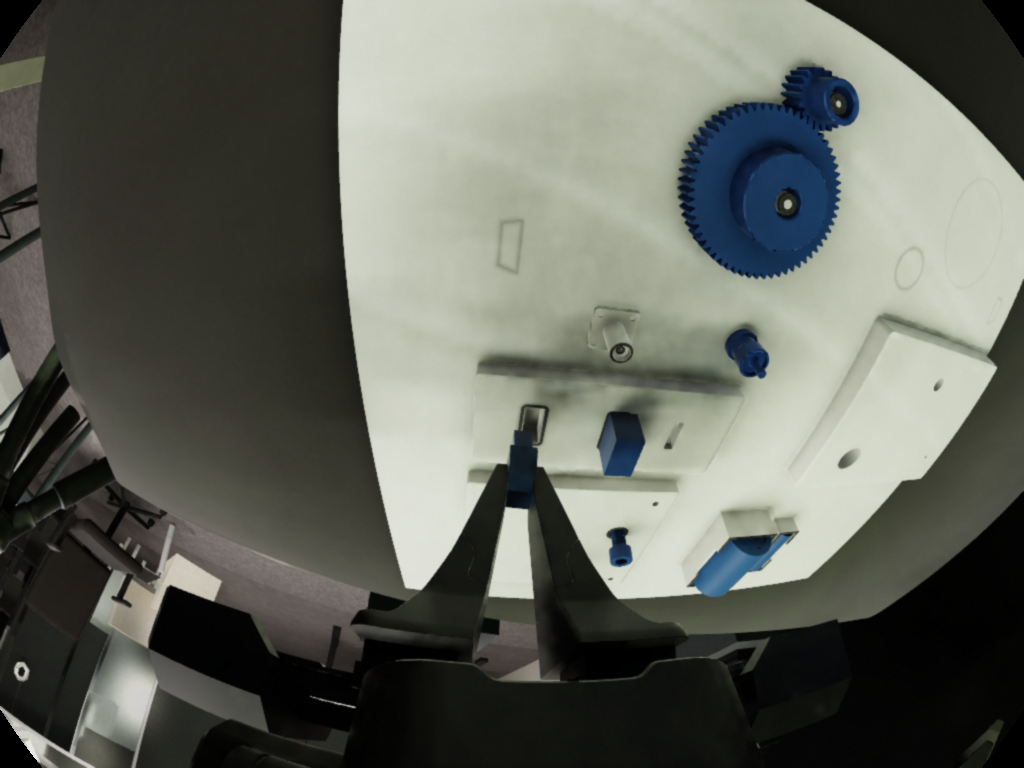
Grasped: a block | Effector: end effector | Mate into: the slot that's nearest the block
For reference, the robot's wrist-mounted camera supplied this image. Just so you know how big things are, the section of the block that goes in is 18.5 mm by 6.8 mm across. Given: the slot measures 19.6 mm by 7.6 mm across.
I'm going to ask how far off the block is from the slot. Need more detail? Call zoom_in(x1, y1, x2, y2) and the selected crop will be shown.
zoom_in(410, 360, 560, 510)
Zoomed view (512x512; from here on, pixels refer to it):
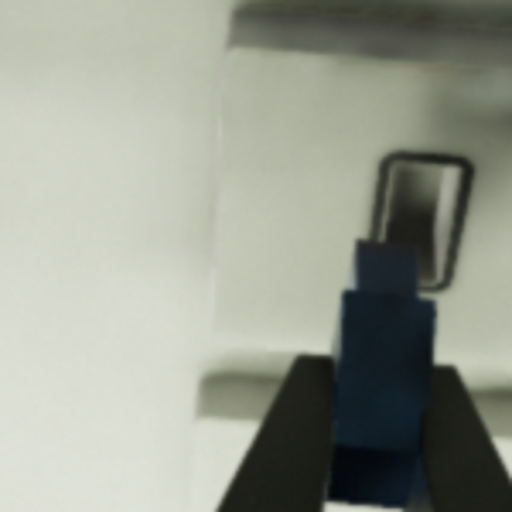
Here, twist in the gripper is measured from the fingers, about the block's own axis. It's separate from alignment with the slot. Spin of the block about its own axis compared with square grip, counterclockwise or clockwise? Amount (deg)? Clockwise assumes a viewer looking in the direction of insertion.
3° clockwise
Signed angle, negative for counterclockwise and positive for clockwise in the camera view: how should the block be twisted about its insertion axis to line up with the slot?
-3°
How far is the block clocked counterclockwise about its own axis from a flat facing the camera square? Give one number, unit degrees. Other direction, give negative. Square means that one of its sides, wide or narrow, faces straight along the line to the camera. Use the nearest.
-9
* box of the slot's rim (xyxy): [377, 163, 459, 283]
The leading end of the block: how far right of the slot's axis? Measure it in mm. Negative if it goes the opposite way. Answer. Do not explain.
-5
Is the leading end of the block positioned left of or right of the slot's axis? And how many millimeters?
5 mm left
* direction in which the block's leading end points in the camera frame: [0.01, -0.59, 0.81]
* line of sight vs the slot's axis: 43°
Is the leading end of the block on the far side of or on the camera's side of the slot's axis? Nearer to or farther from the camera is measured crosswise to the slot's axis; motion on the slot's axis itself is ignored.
camera's side
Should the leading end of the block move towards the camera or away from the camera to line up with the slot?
away
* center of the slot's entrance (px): [417, 225]
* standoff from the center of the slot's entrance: 15 mm
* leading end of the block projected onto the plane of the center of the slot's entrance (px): [374, 212]
